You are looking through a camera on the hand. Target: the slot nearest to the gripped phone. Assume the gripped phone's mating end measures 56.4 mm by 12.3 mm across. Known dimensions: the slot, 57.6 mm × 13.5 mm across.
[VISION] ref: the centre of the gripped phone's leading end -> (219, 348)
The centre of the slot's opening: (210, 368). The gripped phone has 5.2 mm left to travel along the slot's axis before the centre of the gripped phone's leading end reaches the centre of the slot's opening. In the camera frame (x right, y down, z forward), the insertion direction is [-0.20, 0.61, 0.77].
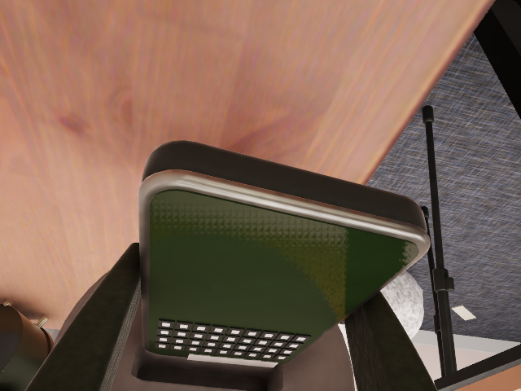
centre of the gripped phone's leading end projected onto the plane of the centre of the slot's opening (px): (217, 352)
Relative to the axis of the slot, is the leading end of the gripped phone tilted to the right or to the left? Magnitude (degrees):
1° left
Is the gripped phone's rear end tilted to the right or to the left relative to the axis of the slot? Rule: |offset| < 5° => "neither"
neither
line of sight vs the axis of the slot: 16°
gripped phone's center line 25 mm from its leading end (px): (229, 325)
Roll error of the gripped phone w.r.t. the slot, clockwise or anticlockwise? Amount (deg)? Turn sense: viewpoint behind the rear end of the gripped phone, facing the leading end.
1° anticlockwise
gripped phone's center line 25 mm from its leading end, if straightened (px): (228, 324)
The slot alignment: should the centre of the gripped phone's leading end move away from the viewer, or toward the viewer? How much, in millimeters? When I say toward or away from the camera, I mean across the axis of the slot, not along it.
6.5 mm toward
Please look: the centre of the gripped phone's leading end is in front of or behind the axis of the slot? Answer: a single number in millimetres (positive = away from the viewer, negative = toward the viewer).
+6.5
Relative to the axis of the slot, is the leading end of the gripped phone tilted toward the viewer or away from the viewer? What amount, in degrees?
1° away
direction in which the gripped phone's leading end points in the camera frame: [-0.22, 0.59, 0.78]
